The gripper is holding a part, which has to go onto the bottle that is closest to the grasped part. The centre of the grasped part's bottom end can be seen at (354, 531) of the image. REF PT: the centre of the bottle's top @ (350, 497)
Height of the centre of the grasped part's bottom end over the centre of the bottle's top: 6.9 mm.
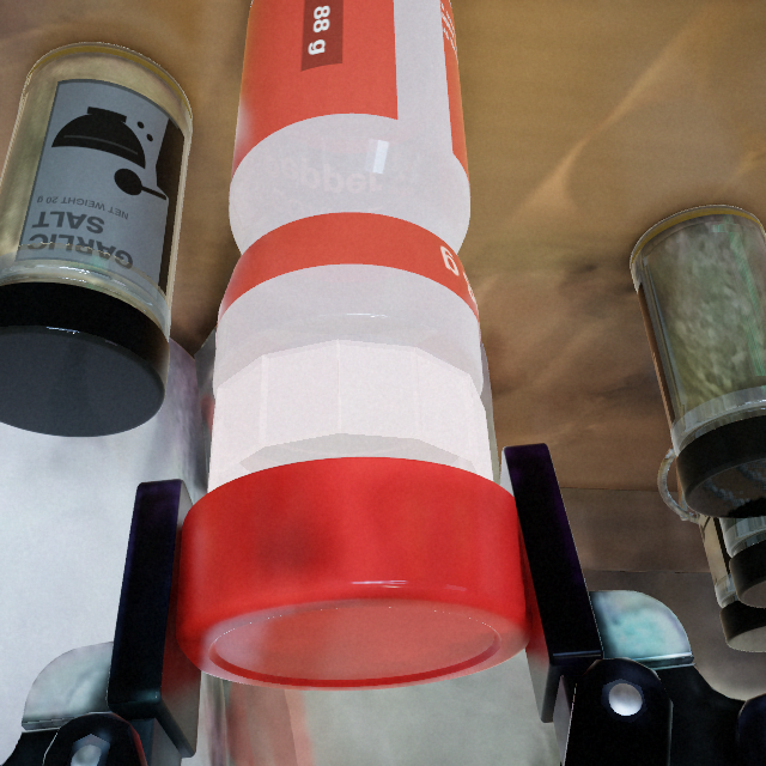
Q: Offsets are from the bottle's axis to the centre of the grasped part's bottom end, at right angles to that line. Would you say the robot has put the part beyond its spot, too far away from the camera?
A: No
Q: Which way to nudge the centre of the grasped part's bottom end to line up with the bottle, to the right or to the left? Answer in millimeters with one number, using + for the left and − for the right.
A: 1
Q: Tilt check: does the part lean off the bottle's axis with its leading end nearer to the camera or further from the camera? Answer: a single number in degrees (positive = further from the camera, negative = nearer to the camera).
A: 0.2
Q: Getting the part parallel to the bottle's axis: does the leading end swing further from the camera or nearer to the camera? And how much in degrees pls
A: nearer, 0.2°
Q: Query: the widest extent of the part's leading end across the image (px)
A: 340 px
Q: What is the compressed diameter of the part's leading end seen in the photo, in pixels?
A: 131 px
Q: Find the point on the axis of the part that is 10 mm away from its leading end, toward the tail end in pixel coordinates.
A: (355, 591)
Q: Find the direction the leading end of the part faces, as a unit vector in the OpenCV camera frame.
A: [-0.04, -0.85, 0.53]
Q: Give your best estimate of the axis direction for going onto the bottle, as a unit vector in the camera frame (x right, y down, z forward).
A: [-0.04, -0.85, 0.53]
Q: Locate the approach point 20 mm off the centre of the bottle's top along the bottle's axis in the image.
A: (352, 615)
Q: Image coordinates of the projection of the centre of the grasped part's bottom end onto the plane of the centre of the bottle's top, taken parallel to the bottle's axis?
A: (353, 492)
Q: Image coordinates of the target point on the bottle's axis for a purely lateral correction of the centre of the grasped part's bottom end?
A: (351, 536)
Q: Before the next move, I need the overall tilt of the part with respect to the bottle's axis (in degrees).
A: 0.2°
